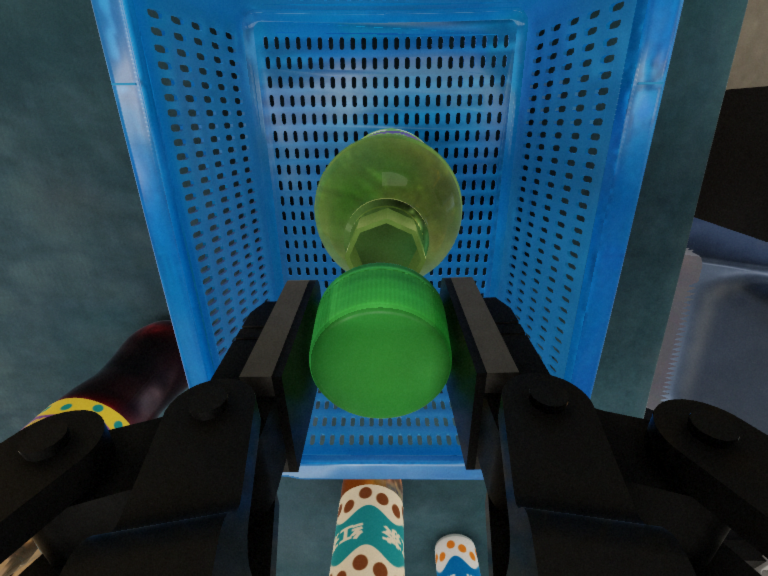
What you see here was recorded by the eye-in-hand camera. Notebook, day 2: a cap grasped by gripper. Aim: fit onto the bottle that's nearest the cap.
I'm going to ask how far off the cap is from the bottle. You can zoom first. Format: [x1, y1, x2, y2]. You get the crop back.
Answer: [290, 110, 540, 360]
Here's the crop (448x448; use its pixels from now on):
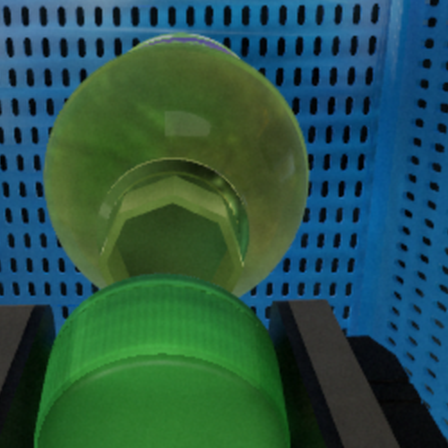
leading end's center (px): [163, 376]
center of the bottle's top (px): [170, 265]
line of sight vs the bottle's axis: 19°
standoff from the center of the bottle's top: 32.1 mm
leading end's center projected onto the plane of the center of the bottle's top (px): [169, 290]
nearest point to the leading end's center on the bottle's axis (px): [165, 345]
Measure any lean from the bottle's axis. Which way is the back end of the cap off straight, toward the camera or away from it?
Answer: Away from the camera, by 4°.
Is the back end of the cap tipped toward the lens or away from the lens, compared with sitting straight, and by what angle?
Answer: Away from the lens, 4°
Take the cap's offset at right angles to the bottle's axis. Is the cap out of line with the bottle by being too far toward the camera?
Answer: No
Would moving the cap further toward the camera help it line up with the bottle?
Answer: Yes
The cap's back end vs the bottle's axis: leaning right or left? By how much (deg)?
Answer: 1° right
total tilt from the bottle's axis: 4°
